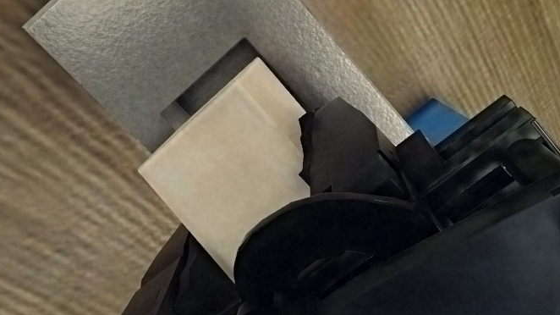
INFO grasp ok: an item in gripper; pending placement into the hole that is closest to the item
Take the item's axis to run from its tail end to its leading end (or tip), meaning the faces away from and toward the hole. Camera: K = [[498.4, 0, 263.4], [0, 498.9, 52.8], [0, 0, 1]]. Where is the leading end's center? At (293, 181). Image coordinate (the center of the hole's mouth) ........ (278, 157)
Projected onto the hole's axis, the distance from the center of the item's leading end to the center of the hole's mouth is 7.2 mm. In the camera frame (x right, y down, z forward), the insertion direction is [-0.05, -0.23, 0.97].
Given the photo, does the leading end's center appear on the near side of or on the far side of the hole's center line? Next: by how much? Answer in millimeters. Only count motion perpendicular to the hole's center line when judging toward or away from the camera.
4 mm to the far side
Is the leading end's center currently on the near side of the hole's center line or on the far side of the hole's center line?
Far side
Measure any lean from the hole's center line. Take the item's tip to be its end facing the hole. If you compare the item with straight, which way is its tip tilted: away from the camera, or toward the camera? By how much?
Away from the camera, 7.5 degrees
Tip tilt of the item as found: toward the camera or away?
As found, the tip is tilted 7.5° away from the camera.
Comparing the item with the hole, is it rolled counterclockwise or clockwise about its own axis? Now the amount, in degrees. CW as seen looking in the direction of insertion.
0.6° counterclockwise
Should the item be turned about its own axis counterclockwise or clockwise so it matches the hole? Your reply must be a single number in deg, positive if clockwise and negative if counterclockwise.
0.6
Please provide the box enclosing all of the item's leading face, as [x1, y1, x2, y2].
[176, 56, 415, 301]
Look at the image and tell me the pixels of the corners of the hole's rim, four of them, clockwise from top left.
(157, 111), (244, 36), (392, 200), (309, 265)
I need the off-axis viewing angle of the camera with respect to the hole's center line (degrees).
25.4
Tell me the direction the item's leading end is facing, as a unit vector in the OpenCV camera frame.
[0.15, -0.13, 0.98]
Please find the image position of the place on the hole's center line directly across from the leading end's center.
(280, 169)
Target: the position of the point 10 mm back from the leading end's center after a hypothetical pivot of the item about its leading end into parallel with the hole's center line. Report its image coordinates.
(297, 201)
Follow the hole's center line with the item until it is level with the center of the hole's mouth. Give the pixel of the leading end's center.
(290, 169)
